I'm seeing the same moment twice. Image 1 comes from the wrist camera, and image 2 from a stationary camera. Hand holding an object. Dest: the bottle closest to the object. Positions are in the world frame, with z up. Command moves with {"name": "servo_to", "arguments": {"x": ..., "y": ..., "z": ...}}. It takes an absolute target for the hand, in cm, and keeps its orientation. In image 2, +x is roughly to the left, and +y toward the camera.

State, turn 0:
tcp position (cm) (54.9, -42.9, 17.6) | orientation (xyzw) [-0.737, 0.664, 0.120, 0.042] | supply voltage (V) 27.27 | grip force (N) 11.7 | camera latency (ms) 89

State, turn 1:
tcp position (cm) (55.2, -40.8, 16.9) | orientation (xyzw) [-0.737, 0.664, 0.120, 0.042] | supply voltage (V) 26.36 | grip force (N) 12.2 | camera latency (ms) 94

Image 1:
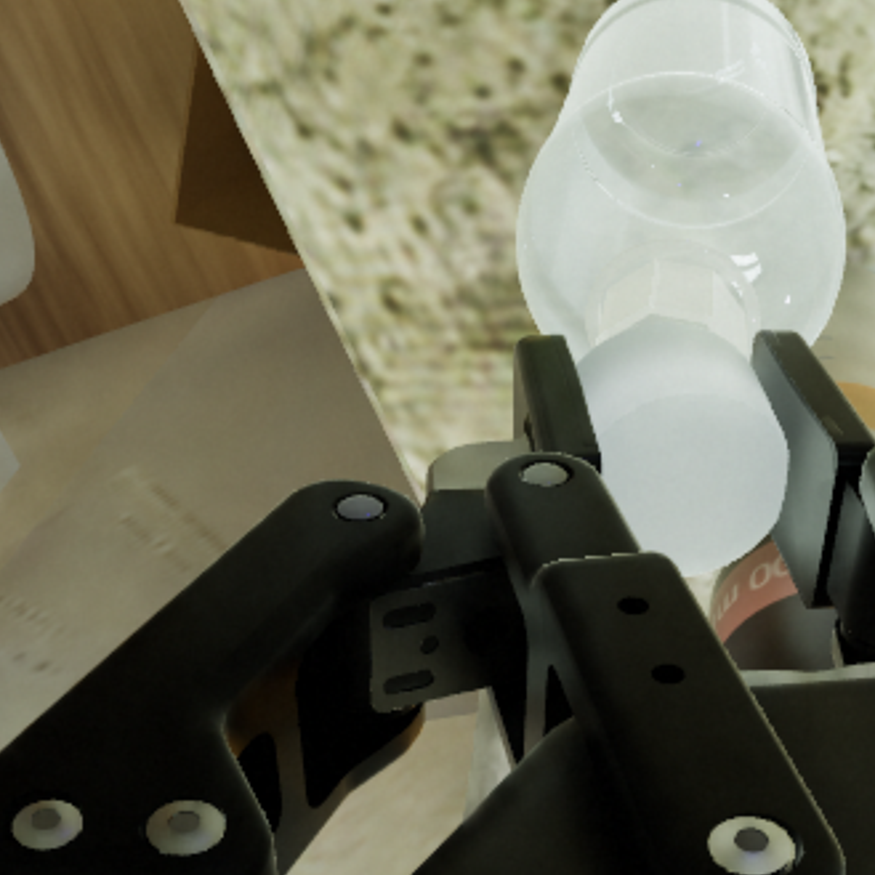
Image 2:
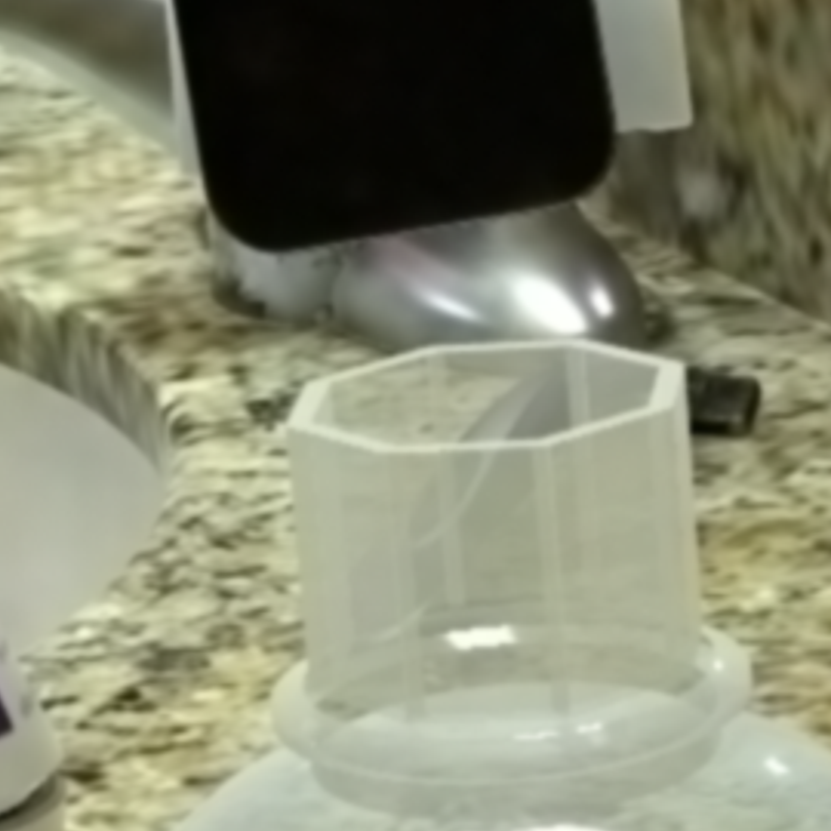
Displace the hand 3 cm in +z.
{"name": "servo_to", "arguments": {"x": 55.2, "y": -40.8, "z": 19.9}}
